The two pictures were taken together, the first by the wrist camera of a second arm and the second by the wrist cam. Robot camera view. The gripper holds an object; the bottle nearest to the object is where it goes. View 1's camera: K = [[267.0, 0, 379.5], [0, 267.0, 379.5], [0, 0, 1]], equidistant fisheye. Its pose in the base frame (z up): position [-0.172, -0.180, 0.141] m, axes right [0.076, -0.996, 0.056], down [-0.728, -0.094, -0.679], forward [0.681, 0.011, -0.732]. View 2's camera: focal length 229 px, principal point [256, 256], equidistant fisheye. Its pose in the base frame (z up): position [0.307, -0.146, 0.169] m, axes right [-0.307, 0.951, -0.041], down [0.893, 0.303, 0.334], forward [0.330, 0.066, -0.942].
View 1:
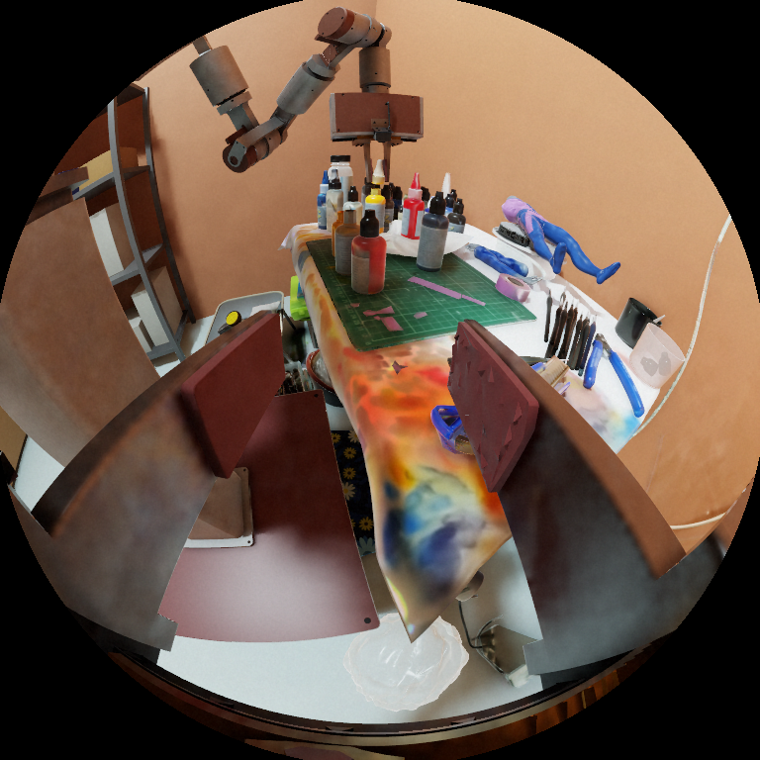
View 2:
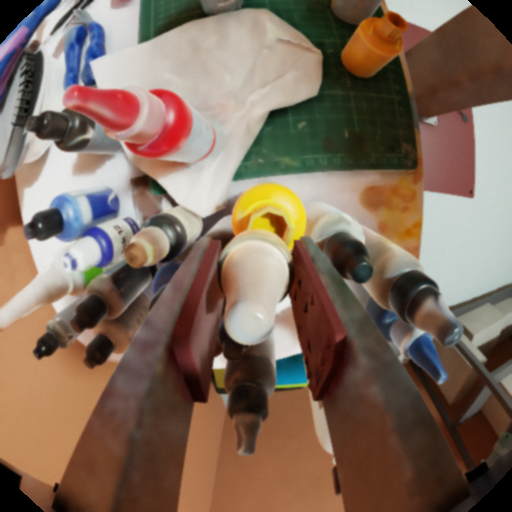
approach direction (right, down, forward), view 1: [-0.06, 0.68, 0.73]
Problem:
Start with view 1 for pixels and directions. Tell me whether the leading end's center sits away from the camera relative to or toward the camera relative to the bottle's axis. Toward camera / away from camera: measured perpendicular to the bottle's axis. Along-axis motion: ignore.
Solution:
away
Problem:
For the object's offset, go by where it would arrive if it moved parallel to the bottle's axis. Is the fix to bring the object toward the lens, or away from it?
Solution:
Toward the lens, 9 mm.
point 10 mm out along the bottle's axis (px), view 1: [376, 183]
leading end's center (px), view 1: [377, 183]
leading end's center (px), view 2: [256, 262]
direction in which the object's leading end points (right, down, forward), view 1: [-0.09, 0.55, 0.83]
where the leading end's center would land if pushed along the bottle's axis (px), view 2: [257, 252]
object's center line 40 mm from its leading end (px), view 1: [379, 162]
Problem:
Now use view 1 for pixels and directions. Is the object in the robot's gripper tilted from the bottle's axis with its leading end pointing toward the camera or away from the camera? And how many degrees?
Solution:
away, 9 degrees
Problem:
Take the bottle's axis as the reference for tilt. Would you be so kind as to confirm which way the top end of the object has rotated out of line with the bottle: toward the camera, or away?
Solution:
Toward
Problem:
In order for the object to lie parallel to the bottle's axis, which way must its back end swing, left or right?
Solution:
left
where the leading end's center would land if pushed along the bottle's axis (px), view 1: [377, 188]
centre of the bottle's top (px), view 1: [376, 188]
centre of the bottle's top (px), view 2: [269, 231]
